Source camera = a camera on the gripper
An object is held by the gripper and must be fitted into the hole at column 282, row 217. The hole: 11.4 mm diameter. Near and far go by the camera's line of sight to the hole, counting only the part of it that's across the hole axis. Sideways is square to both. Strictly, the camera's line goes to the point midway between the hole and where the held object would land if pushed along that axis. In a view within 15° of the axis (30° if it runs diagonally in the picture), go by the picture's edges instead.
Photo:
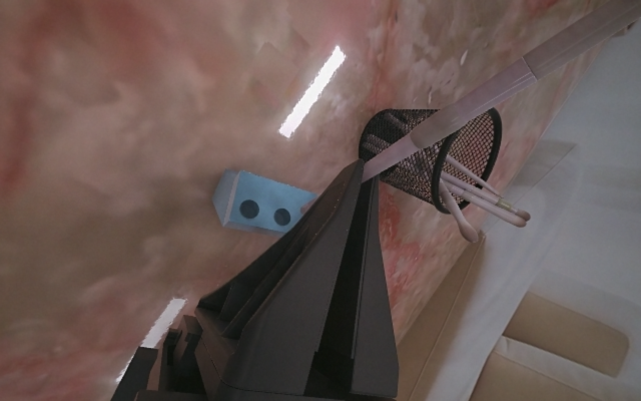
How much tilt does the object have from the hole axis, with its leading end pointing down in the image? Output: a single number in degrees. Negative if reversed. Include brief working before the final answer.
Leading end at (302, 211)
50 mm back along its center line: (359, 176)
If it were straight, that would be at (357, 186)
The difference has a component of 8.8 px up in the image
At about 2.29 px/mm, that's 8.8 / 2.29 = 3.8 mm
Its tail end leans asin(3.8 / 50) = 4° that way, so its leading end points down in the image
=> +4

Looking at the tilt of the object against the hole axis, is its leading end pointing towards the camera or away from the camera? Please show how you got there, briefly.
If it were straight, the object would be seen about 31° from end-on
It's seen about 36° from end-on
Its tail end leans 36 - 31 = 5° away from the camera, so its leading end points towards the camera
=> Towards

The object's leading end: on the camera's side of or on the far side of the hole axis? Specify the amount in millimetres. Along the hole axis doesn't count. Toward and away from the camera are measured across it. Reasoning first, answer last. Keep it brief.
Leading end at (302, 211), hole at (282, 217)
Gap along the axis ≈ 12.9 mm
Pushed straight in, it lands at (293, 216)
Its miss has a component of 10.3 px away from the camera
Scale that way ≈ 1.39 px/mm
Offset = 10.3 / 1.39 = 7.4 mm
=> Far side, 7.4 mm
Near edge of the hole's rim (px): (274, 220)
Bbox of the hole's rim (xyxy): [273, 208, 290, 225]
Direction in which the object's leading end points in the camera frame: [-0.56, 0.35, 0.75]
